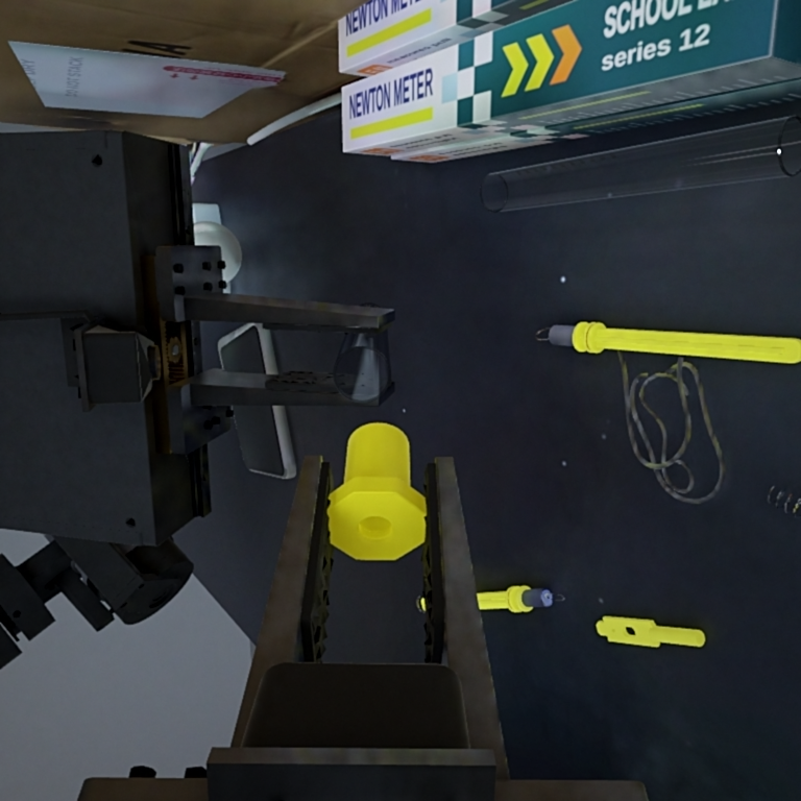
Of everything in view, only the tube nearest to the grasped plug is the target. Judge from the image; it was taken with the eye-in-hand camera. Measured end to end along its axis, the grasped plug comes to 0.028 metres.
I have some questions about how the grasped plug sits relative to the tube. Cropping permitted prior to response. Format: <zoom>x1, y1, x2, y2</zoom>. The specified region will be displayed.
<zoom>250, 330, 520, 600</zoom>
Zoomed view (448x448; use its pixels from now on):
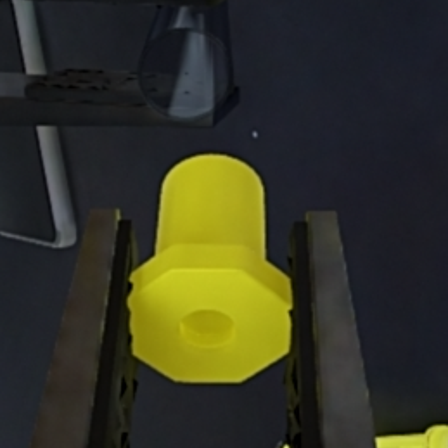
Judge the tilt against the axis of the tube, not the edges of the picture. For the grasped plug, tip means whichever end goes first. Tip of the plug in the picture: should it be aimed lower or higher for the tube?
lower
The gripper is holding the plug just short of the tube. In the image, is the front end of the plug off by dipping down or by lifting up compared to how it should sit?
up
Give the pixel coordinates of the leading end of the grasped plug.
x=212, y=192
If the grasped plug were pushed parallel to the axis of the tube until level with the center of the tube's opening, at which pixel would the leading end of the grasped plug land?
x=212, y=124
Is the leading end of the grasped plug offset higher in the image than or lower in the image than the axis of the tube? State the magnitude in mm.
Lower, 9.9 mm
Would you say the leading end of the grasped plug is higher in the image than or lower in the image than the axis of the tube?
Lower
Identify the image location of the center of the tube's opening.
x=185, y=75
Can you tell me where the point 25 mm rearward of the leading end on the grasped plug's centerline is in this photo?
x=208, y=310
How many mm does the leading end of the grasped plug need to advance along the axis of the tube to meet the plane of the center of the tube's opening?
Can't tell exactly from nearly end-on: probably 26 to 49 mm. A side view would settle it.
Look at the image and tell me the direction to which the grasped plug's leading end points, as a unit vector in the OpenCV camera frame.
[0.00, -0.62, 0.79]
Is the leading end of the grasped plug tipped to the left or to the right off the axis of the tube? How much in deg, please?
Right, 1.6°
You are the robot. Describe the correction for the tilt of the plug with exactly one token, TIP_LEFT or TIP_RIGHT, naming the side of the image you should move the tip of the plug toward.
TIP_LEFT
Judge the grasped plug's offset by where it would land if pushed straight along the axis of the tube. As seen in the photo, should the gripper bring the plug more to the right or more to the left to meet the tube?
It should bring it more to the left.
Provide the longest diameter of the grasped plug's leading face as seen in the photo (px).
101 px
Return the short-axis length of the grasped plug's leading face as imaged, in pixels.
75 px
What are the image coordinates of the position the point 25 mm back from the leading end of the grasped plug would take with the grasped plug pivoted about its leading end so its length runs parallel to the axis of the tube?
x=212, y=247
